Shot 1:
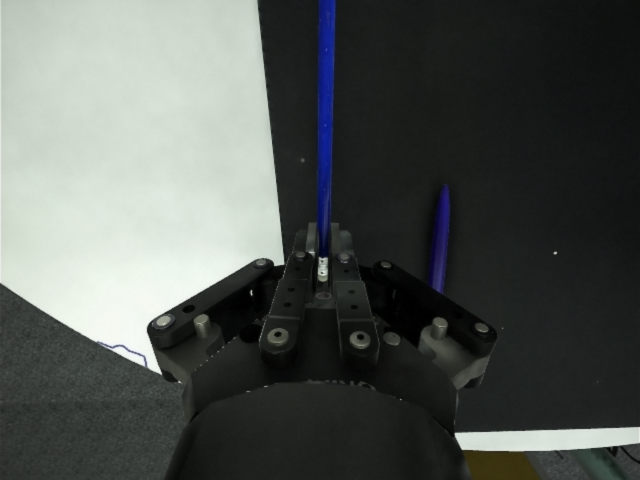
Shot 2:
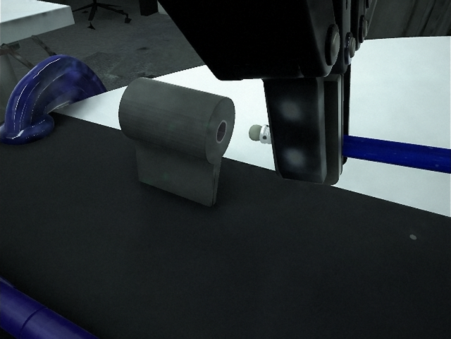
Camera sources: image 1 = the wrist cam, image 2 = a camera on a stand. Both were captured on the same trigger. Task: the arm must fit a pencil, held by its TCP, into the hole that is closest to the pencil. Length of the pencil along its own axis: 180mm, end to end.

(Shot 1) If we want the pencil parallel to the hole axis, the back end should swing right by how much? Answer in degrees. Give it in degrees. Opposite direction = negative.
-1
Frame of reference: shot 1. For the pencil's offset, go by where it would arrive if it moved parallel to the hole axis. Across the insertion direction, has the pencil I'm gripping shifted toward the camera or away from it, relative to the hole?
It has shifted toward the camera.
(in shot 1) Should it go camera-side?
No.
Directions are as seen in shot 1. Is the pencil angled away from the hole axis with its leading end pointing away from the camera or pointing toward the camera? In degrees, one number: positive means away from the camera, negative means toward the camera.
8
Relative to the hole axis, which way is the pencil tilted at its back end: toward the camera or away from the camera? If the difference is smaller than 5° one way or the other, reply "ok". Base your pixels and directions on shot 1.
toward
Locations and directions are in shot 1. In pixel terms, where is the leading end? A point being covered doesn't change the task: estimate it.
(322,280)
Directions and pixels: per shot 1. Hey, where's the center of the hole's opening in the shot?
(323,295)
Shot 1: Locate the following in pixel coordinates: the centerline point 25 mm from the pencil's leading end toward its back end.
(323,243)
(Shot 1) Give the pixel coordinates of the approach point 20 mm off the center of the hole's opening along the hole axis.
(323,265)
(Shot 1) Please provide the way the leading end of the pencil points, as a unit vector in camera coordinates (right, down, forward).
[-0.01, 0.91, 0.41]
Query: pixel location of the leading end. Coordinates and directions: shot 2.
(249,131)
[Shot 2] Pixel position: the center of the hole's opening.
(221,131)
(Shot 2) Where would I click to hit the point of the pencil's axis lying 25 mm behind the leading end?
(316,141)
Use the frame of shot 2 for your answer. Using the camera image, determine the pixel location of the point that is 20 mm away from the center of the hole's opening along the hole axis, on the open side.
(269,145)
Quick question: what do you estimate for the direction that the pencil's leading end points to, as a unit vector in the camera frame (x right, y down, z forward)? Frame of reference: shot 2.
[-0.89, -0.19, 0.42]
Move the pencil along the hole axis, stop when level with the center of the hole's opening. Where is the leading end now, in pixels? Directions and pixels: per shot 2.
(221,124)
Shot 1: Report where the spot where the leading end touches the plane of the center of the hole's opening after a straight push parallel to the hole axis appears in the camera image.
(323,298)
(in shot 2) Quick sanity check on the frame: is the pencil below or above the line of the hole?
Above
